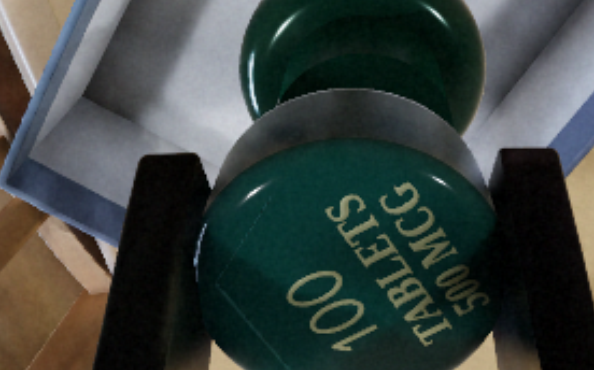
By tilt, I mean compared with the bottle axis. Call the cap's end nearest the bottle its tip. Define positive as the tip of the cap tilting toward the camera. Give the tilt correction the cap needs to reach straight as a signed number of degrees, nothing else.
1.8

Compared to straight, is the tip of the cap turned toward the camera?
No

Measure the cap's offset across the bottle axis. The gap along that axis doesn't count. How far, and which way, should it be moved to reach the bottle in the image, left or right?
1.8 mm right

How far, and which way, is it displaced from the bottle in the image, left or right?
1.8 mm left

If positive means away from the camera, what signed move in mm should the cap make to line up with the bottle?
-1.9 mm

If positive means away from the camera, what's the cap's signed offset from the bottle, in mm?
+1.9 mm

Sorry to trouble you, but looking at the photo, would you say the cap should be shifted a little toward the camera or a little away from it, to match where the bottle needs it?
toward
